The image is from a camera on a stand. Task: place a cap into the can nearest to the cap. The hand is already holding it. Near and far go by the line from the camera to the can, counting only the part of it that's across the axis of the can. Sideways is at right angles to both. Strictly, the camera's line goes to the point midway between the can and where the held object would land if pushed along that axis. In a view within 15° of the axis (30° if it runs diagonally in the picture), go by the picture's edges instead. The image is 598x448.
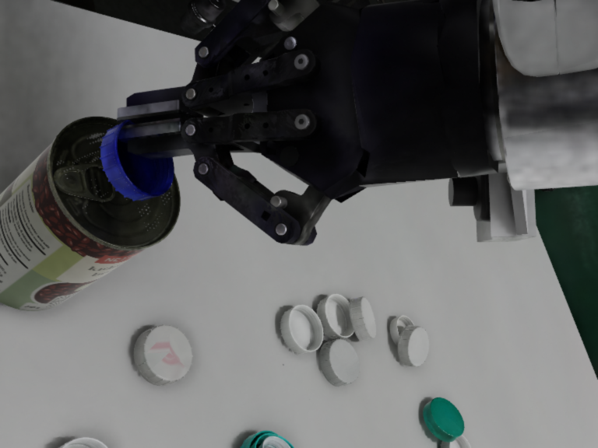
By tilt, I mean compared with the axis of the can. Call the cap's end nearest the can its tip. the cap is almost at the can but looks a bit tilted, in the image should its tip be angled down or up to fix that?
its tip should be angled down.
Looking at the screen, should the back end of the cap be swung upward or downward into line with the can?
upward
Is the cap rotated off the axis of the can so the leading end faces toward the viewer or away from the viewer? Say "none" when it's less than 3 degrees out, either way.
toward
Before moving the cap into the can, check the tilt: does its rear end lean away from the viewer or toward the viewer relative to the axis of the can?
away
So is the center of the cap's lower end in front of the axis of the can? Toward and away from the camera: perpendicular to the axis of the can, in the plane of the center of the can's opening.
yes
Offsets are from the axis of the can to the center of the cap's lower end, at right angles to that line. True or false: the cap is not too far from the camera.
True
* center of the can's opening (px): x=119, y=181
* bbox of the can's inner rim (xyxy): [51, 118, 178, 247]
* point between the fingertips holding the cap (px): x=129, y=127
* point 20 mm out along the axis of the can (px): x=140, y=164
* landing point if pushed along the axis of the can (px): x=113, y=176
